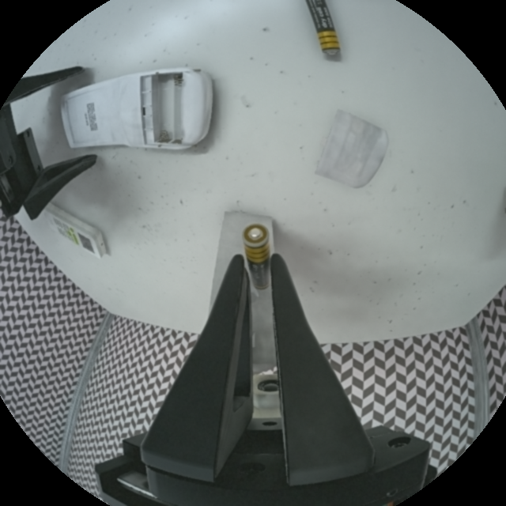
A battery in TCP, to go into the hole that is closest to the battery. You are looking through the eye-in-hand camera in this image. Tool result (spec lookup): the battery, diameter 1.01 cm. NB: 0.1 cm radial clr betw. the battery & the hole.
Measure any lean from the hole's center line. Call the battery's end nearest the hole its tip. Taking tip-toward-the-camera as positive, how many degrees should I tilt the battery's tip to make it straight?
10.7 degrees

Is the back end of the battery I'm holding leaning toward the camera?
Yes.

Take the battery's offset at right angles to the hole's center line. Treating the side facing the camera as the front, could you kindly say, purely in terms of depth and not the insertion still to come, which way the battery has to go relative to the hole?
Toward the front

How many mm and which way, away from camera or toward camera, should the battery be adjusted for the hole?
4.9 mm toward the camera.

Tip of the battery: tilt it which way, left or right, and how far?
10.7° to the left

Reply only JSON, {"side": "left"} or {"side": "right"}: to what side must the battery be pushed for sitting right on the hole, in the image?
{"side": "left"}

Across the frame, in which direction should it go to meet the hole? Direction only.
left
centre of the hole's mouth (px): [247, 294]
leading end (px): [261, 282]
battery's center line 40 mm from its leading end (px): [255, 237]
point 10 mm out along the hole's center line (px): [249, 285]
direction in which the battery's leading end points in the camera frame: [0.09, 0.53, 0.84]
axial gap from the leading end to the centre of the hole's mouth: 8.6 mm
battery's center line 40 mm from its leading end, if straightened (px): [279, 228]
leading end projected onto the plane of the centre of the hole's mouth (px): [259, 289]
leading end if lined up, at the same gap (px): [249, 286]
